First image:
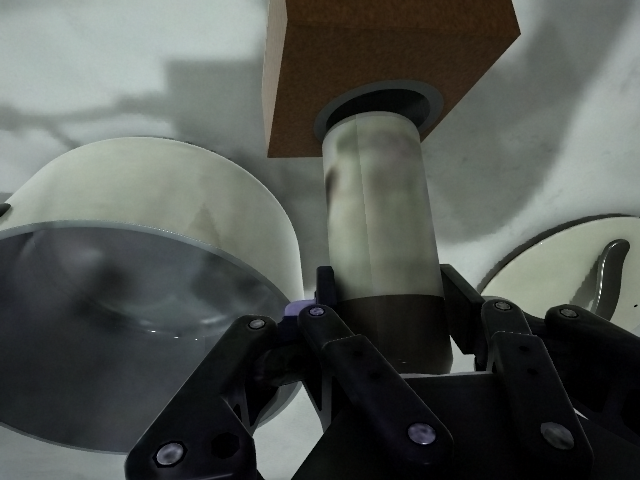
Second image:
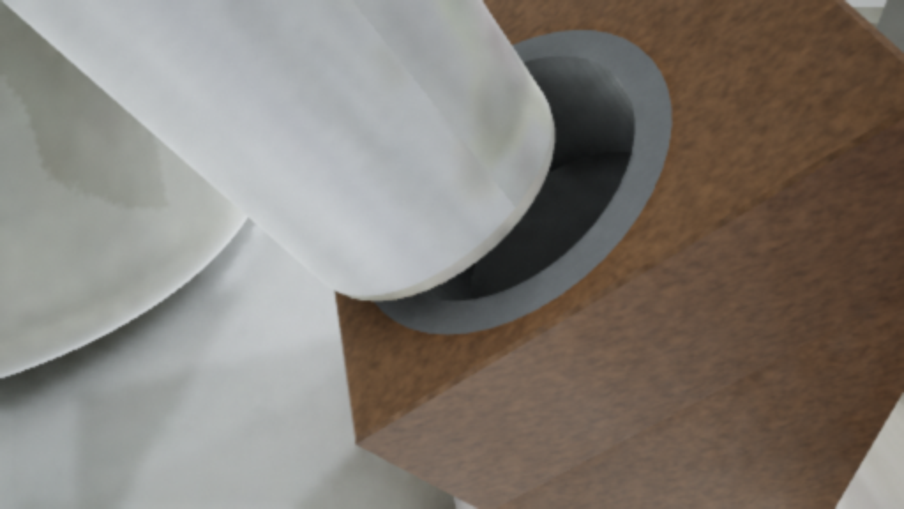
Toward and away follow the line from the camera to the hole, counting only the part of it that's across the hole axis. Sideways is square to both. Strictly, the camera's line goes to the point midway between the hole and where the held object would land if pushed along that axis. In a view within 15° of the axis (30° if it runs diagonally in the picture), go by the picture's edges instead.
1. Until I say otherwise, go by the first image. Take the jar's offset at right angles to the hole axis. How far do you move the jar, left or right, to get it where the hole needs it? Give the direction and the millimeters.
5 mm right
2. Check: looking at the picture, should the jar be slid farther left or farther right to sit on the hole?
Farther right
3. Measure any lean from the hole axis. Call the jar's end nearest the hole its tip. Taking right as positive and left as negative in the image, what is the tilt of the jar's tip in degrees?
4°
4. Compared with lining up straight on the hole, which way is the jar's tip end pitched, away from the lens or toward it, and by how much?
Away from the lens, 5°
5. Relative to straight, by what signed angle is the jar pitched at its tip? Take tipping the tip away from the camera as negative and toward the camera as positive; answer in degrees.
-5°
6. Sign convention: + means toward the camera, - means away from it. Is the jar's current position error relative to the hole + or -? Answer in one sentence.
The error is -.
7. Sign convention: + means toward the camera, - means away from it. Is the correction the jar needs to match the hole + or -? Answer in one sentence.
The correction is +.
